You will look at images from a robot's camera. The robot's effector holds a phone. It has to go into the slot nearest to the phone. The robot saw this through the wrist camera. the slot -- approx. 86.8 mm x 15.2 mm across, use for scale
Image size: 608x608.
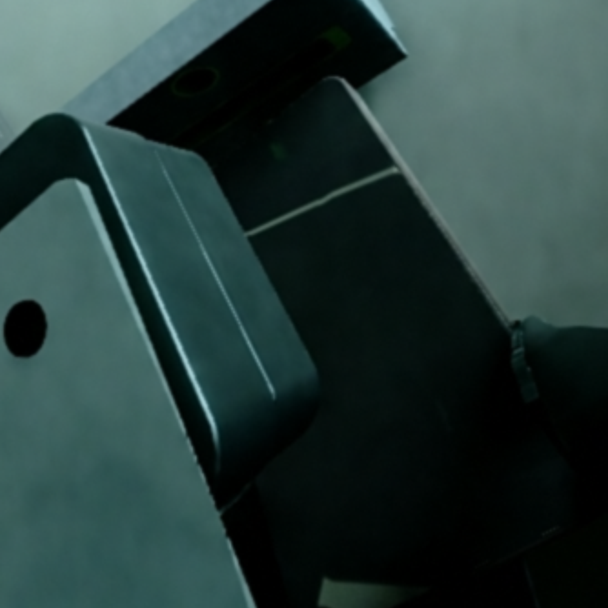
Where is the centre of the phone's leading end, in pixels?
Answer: (259, 140)
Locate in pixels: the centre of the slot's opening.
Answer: (242, 102)
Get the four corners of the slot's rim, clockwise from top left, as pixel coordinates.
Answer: (153, 152), (322, 35), (338, 49), (176, 157)
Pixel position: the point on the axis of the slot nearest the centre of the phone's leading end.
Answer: (259, 140)
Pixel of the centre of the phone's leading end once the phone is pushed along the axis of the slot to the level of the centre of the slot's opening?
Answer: (243, 102)
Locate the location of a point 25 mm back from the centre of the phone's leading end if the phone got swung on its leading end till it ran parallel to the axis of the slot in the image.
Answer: (283, 196)
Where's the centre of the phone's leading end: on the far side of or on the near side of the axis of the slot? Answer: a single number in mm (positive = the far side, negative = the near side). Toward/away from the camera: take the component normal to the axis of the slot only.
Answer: 0
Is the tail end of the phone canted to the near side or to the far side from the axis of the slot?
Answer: Near side
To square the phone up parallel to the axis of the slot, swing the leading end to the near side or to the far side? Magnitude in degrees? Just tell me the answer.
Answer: 19° to the near side
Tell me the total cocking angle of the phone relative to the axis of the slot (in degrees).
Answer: 19
